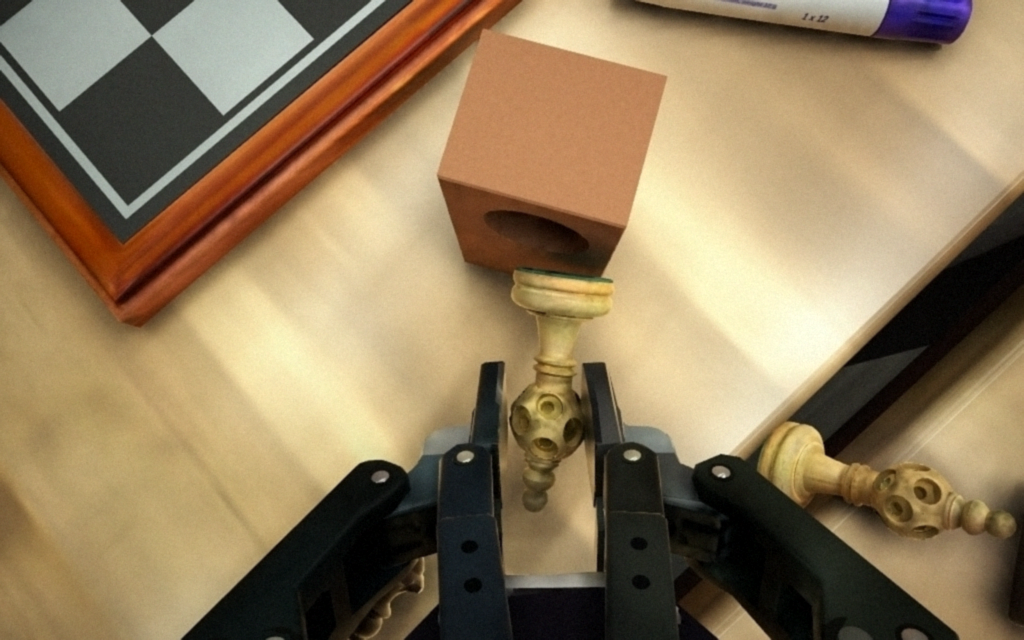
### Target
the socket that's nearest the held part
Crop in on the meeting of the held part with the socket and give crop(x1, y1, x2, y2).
crop(290, 160, 770, 640)
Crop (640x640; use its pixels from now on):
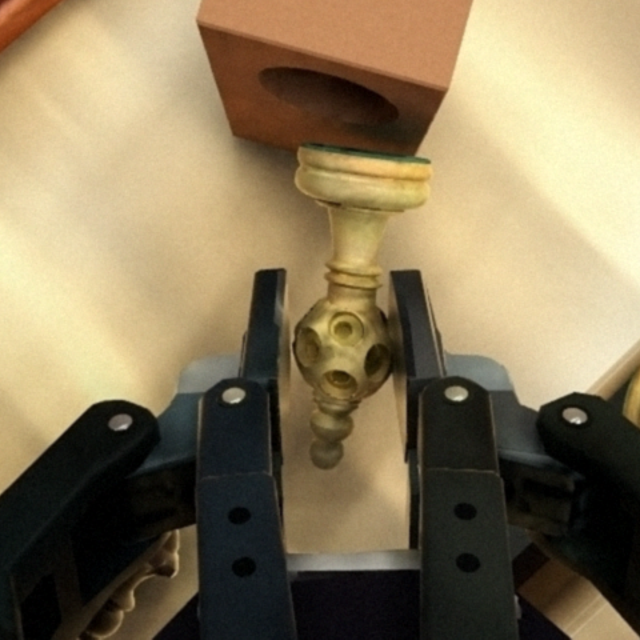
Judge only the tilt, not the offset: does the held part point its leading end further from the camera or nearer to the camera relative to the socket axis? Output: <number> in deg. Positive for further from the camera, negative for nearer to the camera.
-14
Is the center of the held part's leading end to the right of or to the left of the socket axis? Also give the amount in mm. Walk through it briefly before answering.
Leading end at [366, 150], socket at [327, 97]
Gap along the axis ≈ 5.2 mm
Pushed straight in, it lands at [372, 126]
Its miss has a component of 51.9 px to the right
Scale that way ≈ 4.99 px/mm
Offset = 51.9 / 4.99 = 10.4 mm
Answer: 10.4 mm right
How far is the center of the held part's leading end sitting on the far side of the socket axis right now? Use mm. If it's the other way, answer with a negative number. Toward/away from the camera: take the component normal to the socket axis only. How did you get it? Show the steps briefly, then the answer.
Leading end at [366, 150], socket at [327, 97]
Gap along the axis ≈ 5.2 mm
Pushed straight in, it lands at [372, 126]
Its miss has a component of 15.5 px further from the camera
Scale that way ≈ 1.32 px/mm
Offset = 15.5 / 1.32 = 11.7 mm
Answer: 11.7
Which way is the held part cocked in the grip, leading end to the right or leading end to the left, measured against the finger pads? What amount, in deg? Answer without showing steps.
8 deg right
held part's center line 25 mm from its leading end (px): [351, 270]
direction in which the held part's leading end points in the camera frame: [0.12, -0.99, -0.09]
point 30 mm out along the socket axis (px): [284, 244]
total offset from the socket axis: 15.7 mm
